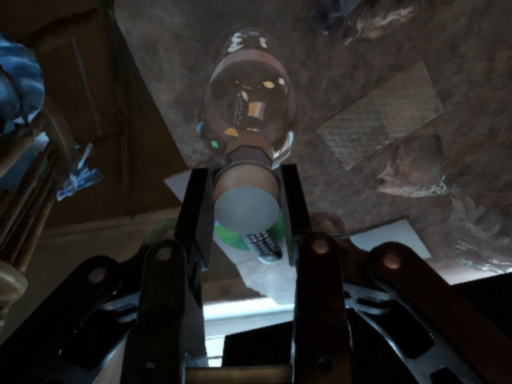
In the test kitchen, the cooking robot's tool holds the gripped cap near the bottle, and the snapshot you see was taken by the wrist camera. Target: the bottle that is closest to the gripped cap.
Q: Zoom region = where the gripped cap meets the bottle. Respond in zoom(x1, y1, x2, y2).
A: zoom(190, 120, 310, 240)
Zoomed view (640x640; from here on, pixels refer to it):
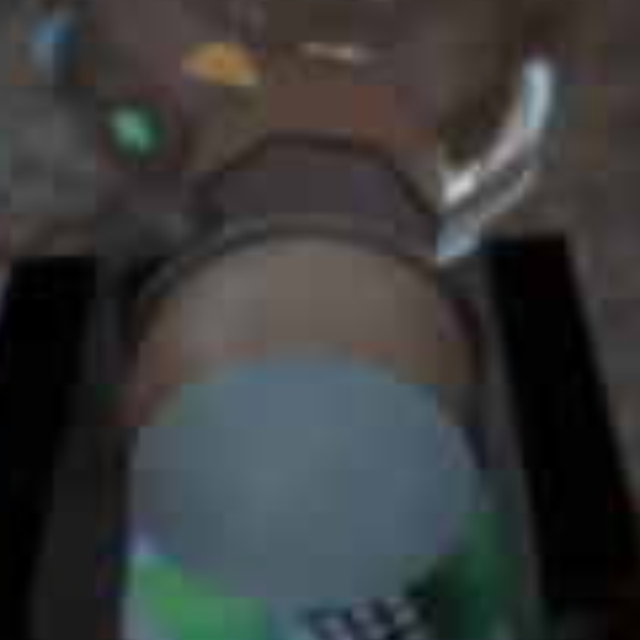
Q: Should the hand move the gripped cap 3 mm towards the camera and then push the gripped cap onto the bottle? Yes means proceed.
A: Yes. It's already straight, so go ahead.
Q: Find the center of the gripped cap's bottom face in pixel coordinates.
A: [307, 366]
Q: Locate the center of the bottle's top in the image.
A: [310, 245]
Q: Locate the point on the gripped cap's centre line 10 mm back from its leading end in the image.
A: [304, 444]
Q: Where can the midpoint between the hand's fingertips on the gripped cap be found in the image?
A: [305, 332]
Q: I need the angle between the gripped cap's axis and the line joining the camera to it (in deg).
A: 38.4
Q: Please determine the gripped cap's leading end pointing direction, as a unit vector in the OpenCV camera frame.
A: [0.00, -0.63, 0.78]
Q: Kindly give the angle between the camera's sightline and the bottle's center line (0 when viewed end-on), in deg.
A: 34.8
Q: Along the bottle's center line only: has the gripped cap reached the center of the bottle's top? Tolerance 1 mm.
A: no
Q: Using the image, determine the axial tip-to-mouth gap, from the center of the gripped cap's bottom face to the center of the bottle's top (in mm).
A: 13
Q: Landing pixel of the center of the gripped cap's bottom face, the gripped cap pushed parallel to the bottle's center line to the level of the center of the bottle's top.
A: [310, 274]
